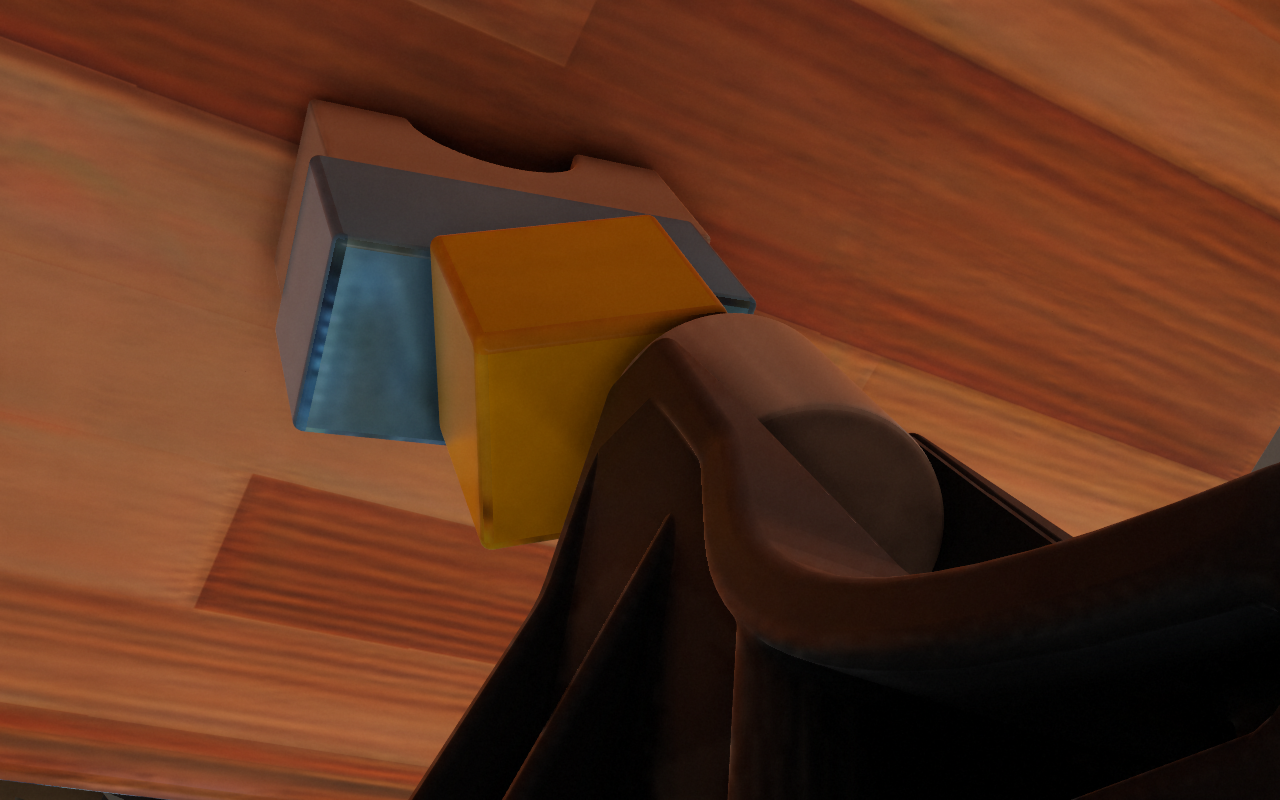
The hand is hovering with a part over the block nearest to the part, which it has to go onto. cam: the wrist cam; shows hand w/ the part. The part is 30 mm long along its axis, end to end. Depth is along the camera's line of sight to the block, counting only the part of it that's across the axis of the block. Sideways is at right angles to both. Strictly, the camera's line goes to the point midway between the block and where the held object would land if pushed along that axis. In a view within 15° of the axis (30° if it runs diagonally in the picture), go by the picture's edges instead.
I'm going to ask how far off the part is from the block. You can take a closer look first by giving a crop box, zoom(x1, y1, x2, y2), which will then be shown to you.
zoom(380, 10, 1090, 720)
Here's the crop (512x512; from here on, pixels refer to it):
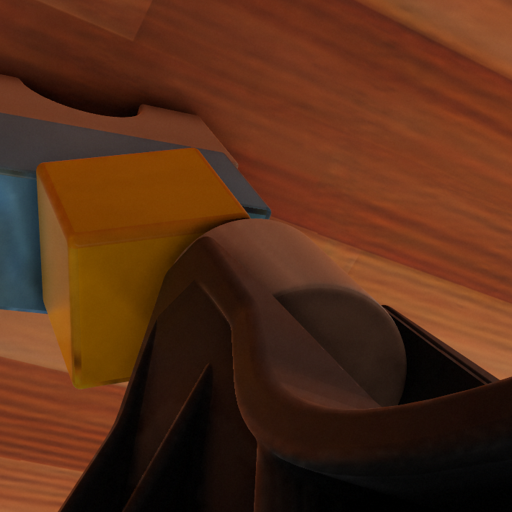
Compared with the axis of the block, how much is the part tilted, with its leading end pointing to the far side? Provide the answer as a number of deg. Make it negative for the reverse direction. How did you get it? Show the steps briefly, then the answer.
If it were straight, the part would be seen about 39° from end-on
It's seen about 27° from end-on
Its rear end leans 39 - 27 = 12° to the near side, so its leading end points to the far side
Answer: 12
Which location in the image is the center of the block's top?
(162, 307)
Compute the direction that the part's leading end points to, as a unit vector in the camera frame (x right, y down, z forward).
[-0.22, -0.35, 0.91]
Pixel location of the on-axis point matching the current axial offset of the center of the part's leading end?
(169, 321)
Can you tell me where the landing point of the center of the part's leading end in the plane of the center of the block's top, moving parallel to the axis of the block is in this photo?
(237, 289)
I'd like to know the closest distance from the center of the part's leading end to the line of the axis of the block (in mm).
12.9
